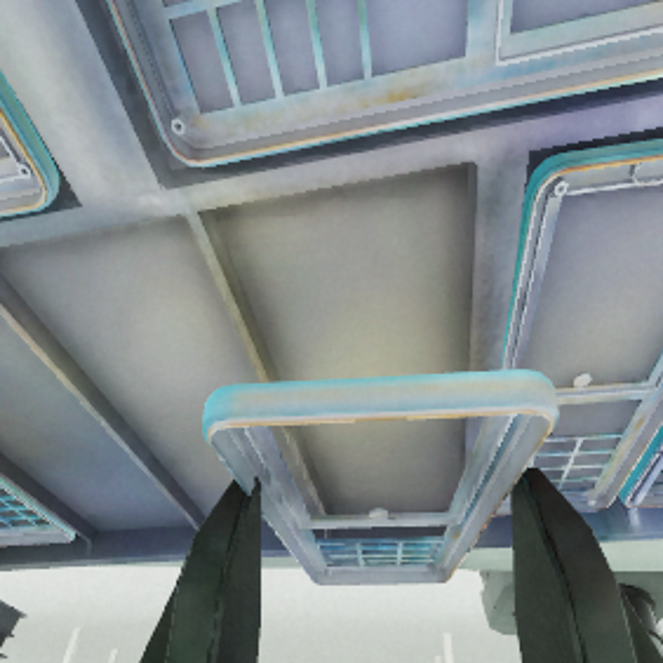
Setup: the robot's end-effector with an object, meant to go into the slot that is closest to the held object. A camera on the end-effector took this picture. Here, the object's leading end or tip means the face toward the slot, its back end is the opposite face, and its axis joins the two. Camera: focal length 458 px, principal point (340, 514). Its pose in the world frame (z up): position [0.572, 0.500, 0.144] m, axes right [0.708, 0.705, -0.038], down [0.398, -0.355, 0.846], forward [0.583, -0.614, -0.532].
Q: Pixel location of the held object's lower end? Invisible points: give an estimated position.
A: (378, 514)
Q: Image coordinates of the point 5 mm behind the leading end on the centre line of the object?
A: (378, 530)
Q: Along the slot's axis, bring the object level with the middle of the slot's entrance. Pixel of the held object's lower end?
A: (377, 415)
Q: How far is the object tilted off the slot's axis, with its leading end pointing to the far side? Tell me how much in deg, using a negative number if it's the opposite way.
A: -12.8
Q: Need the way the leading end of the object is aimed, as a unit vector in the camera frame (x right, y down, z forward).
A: [0.00, -0.94, 0.33]
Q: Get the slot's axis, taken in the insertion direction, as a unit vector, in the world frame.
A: [0.00, 0.00, -1.00]
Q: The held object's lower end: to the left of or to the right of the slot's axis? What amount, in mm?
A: Right, 1 mm
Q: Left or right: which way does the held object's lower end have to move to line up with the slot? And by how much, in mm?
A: Left, 1 mm
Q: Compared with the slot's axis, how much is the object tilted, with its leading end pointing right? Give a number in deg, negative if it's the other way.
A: -1.1
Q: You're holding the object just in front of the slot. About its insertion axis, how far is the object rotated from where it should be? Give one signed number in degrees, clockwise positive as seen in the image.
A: +6.5°
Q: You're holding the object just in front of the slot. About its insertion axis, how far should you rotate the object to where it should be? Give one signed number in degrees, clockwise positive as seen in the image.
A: -6.5°
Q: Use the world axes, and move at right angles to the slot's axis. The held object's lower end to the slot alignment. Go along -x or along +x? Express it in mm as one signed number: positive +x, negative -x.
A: 2
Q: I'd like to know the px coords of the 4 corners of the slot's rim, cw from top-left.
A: (194, 212), (481, 151), (463, 524), (331, 532)
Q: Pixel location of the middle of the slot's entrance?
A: (375, 422)
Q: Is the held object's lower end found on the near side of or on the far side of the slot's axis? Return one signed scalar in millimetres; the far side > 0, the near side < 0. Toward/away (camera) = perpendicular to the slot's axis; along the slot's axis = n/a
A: -3
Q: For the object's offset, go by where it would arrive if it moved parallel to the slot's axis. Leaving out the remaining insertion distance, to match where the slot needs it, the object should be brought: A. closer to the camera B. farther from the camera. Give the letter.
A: B
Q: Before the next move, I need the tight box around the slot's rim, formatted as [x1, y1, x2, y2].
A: [194, 151, 481, 532]
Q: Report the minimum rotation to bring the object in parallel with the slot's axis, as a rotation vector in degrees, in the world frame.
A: [-8, -10, 0]
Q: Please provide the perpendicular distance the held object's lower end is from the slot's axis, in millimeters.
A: 3 mm
